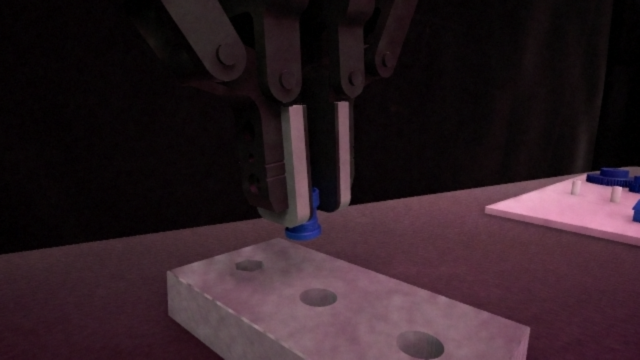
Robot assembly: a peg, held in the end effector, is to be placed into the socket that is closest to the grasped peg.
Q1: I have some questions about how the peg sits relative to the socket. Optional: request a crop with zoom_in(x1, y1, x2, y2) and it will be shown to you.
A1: zoom_in(220, 210, 370, 360)
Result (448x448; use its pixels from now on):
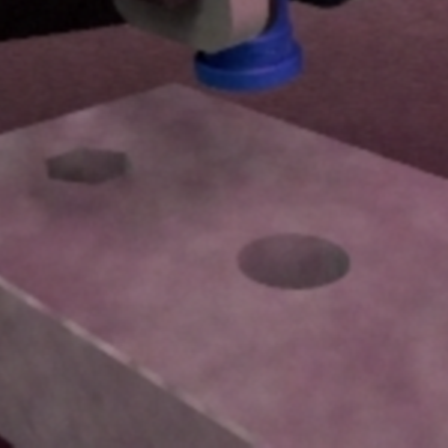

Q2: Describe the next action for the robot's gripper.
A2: Tilt the peg's top 5 deg to the right and 4 deg further from the camera, pivoting on its lower end. Move the peg 6.1 mm to the right and 2.8 mm further from the camera. Then guide it straight in.
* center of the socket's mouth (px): (293, 260)
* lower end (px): (249, 71)
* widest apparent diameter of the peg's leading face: 109 px
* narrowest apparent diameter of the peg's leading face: 41 px
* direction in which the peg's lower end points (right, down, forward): [0.06, 0.97, 0.24]
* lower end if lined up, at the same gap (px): (299, 65)
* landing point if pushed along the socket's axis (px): (244, 270)
